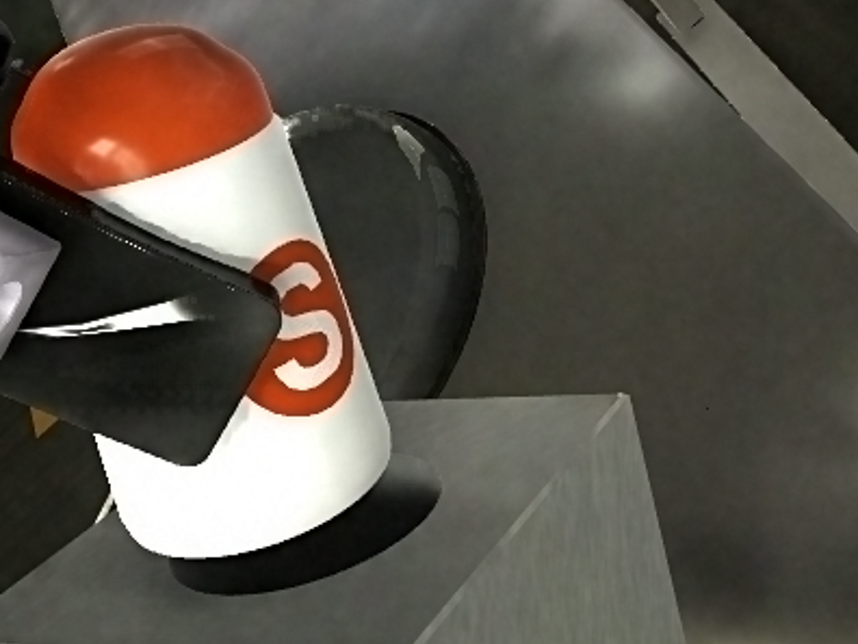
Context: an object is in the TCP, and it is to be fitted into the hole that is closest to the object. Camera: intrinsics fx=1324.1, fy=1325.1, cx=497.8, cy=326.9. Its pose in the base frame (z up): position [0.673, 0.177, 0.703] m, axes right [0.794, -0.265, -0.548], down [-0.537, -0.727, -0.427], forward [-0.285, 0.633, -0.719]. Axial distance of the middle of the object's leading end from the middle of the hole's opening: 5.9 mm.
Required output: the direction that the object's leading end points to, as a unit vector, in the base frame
[-0.43, -0.45, -0.78]

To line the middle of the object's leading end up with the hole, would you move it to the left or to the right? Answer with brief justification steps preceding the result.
Leading end at (261, 480), hole at (306, 517)
Gap along the axis ≈ 5.9 mm
Pushed straight in, it lands at (274, 520)
Its miss has a component of 31.5 px to the left
Scale that way ≈ 7.88 px/mm
Offset = 31.5 / 7.88 = 4.0 mm
Answer: right

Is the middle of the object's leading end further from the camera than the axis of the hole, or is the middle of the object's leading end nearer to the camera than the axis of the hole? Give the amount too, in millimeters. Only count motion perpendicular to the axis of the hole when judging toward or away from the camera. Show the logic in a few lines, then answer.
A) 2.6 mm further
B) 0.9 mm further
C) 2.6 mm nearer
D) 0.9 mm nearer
Leading end at (261, 480), hole at (306, 517)
Gap along the axis ≈ 5.9 mm
Pushed straight in, it lands at (274, 520)
Its miss has a component of 8.0 px further from the camera
Scale that way ≈ 3.12 px/mm
Offset = 8.0 / 3.12 = 2.6 mm
Answer: A

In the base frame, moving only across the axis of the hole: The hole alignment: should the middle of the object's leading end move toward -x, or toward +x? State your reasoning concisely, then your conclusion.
Move to the right ≈ 4.0 mm, along [0.85, 0.10, -0.52]
Move further from the camera ≈ -2.6 mm, along [-0.35, 0.84, -0.41]
x: 4.0 × 0.85 + -2.6 × -0.35 = 4.3 mm
Answer: +x

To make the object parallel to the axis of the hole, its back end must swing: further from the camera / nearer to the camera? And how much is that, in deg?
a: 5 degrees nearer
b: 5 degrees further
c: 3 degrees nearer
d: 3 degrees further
b

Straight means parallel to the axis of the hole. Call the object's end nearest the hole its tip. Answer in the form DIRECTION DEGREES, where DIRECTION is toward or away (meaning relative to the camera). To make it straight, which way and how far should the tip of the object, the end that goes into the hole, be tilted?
toward 5

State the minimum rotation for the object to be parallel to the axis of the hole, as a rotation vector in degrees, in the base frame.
[-5, -1, 3]
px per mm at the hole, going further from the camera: 3.2
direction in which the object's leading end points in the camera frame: [0.21, 0.89, 0.40]
